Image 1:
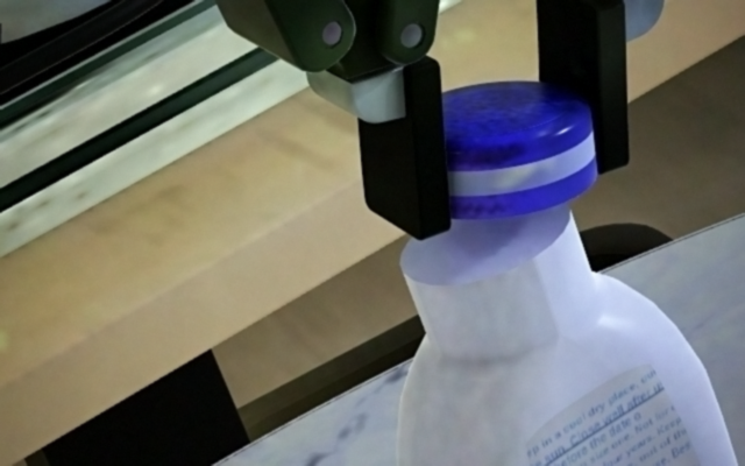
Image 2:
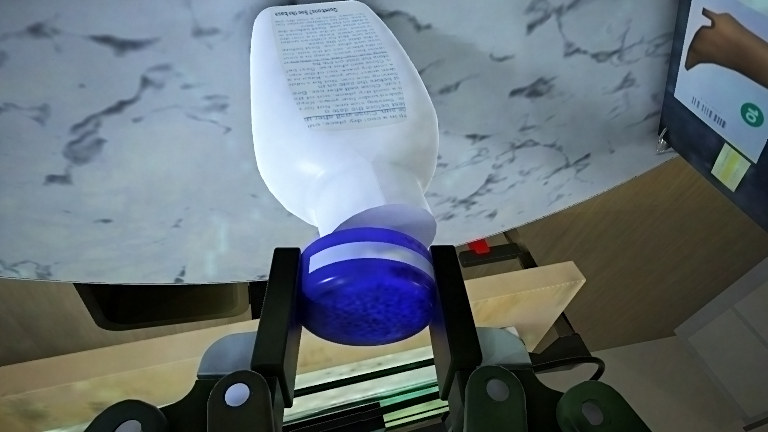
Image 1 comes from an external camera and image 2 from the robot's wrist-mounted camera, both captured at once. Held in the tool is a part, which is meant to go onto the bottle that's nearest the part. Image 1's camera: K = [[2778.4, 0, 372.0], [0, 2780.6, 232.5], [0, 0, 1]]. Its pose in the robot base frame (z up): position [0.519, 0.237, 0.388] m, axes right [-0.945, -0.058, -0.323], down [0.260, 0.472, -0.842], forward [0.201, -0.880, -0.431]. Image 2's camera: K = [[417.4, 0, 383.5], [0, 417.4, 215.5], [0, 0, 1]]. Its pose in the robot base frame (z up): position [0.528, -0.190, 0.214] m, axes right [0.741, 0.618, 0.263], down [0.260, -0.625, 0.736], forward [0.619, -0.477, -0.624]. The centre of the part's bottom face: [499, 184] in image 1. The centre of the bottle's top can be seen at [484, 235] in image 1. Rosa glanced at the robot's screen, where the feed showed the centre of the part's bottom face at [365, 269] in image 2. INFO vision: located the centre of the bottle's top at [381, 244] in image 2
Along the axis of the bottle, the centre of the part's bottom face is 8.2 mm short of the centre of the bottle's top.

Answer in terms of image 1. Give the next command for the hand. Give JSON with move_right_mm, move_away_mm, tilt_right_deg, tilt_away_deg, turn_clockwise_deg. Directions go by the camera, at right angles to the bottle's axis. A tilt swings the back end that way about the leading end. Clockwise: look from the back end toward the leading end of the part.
{"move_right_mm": -6.4, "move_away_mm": -3.1, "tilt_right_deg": -12, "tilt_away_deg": -5, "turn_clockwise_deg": 0}

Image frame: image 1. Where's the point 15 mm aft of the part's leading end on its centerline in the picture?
[491, 114]

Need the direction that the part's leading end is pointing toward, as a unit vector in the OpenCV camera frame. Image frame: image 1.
[0.13, 0.93, 0.36]

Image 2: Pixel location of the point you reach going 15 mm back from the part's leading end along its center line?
[366, 314]

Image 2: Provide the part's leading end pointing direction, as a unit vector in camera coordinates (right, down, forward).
[-0.04, -0.74, 0.67]

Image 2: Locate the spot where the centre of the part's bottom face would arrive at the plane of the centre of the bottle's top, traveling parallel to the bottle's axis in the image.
[359, 248]

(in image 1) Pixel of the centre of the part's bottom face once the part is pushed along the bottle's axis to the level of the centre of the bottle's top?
[511, 218]
